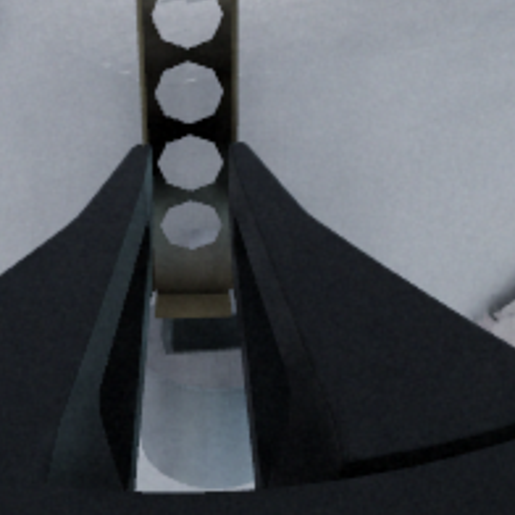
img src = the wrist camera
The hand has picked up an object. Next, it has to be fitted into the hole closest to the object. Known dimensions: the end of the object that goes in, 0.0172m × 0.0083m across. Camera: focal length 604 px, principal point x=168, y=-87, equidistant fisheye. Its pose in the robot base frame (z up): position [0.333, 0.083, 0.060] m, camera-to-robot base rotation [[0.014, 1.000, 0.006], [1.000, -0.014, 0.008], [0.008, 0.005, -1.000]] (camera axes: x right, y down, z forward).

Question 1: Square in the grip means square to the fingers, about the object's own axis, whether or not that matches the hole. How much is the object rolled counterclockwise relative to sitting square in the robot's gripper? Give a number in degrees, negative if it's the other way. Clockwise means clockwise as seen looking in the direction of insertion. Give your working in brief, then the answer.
Across its leading end, its midline runs from x=152, y=305 to x=234, y=303
Square in the fingers, that would run from x=152, y=305 to x=234, y=303
So it's rolled about 0°
=> 0
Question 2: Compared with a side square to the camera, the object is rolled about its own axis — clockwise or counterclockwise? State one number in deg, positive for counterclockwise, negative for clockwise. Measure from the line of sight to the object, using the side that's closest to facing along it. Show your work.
Across its leading end, its midline runs from x=152, y=305 to x=234, y=303
Square to the camera, that would run from x=152, y=305 to x=234, y=303
So it's rolled about 0°
=> 0
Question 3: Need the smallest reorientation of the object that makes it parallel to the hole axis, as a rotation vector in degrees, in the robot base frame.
[0, -7, 0]
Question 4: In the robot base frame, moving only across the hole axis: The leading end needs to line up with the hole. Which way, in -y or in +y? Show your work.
Move right ≈ 5.0 mm, along [-0.02, 1.00, 0.05]
Move away from the camera ≈ -2.9 mm, along [0.00, 0.05, -1.00]
y: 5.0 × 1.0 + -2.9 × 0.05 = 4.9 mm
=> +y
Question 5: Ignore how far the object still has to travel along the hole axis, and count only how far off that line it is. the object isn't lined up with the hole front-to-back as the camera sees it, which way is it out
back, away from the camera
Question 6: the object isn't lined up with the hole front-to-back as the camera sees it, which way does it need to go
forward, toward the camera
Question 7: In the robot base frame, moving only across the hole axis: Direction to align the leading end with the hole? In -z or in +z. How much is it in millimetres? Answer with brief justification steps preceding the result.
Move right ≈ 5.0 mm, along [-0.02, 1.00, 0.05]
Move away from the camera ≈ -2.9 mm, along [0.00, 0.05, -1.00]
z: 5.0 × 0.05 + -2.9 × -1.0 = 3.2 mm
=> 3.2 mm +z
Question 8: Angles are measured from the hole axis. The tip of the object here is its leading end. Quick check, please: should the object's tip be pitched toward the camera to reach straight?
Yes
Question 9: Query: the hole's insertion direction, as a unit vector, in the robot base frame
[1.00, 0.02, 0.00]
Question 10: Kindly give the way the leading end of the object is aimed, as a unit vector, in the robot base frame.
[0.99, 0.02, -0.13]
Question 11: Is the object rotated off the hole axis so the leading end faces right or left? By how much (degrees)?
1° left
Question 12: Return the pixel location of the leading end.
x=193, y=305
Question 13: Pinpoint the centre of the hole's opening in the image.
x=217, y=332
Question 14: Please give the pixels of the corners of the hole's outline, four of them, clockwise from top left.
x=168, y=318, x=261, y=312, x=269, y=344, x=169, y=351
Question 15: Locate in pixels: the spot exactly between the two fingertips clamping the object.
x=190, y=167
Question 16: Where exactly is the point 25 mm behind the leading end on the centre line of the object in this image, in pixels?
x=191, y=215
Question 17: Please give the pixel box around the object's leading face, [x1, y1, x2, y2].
[152, 291, 234, 318]
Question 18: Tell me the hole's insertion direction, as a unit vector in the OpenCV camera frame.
[0.04, 1.00, 0.01]
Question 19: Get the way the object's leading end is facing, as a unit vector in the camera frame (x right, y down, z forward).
[0.03, 0.99, 0.13]
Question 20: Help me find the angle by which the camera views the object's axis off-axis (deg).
45
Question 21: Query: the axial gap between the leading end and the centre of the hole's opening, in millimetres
5.7
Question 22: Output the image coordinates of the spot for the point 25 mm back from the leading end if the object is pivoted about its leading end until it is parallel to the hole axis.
x=190, y=206
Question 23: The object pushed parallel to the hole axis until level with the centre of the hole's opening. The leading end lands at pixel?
x=193, y=324
